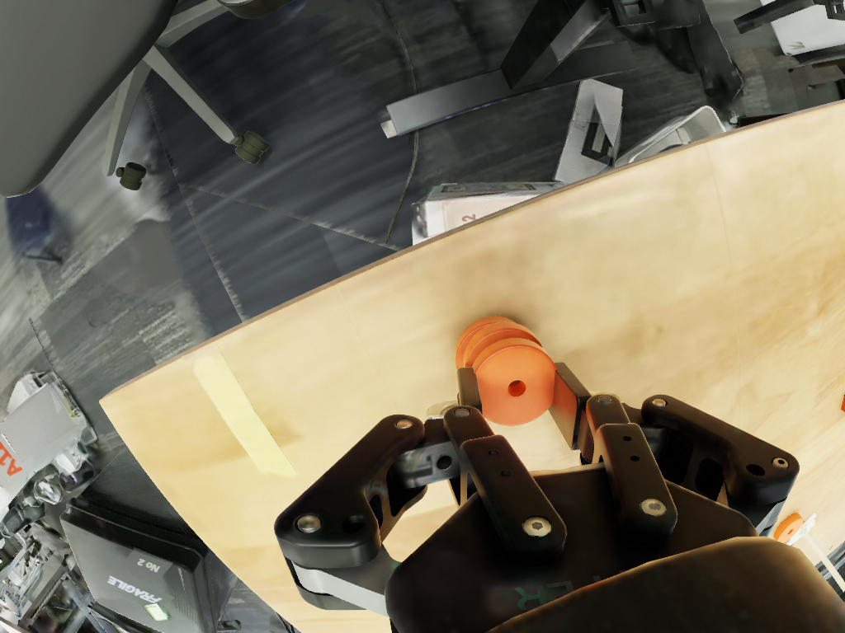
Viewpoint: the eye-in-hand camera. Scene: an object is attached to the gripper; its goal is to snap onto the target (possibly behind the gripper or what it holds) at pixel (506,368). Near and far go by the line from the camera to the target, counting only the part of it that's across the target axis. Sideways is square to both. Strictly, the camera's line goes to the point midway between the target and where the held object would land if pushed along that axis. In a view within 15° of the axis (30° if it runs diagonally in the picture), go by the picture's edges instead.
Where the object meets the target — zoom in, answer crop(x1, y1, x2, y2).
crop(450, 290, 600, 440)
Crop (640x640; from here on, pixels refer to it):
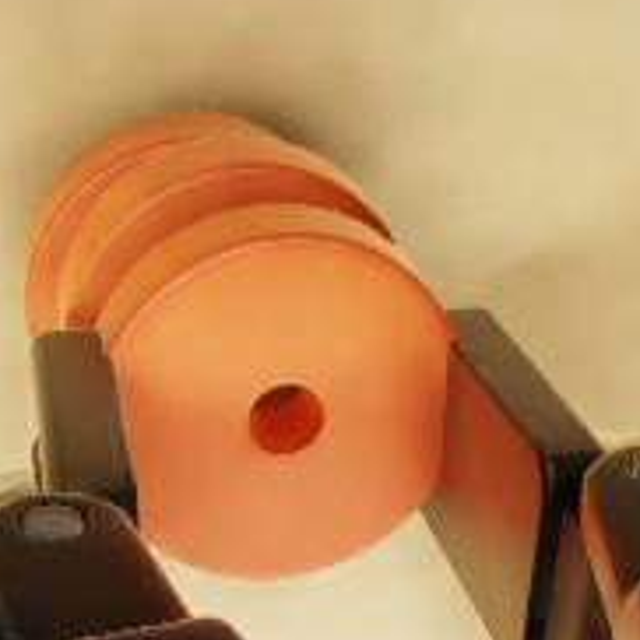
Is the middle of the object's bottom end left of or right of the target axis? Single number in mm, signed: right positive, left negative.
1
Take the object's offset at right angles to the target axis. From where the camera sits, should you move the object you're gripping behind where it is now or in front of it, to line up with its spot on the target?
In front
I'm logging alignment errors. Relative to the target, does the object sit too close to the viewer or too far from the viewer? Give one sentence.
It sits too far from the viewer.
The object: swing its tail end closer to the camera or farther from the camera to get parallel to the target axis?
Farther
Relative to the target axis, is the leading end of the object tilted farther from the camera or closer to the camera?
Farther
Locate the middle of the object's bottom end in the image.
(264, 374)
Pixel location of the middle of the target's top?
(242, 332)
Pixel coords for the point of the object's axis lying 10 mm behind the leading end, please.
(282, 416)
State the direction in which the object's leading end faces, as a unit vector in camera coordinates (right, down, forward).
[0.03, -0.26, 0.96]
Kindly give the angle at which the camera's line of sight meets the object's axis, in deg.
26
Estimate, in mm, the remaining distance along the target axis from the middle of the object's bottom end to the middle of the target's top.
6 mm
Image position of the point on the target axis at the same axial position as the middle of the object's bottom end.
(252, 358)
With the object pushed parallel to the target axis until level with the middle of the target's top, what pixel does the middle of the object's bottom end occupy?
(253, 347)
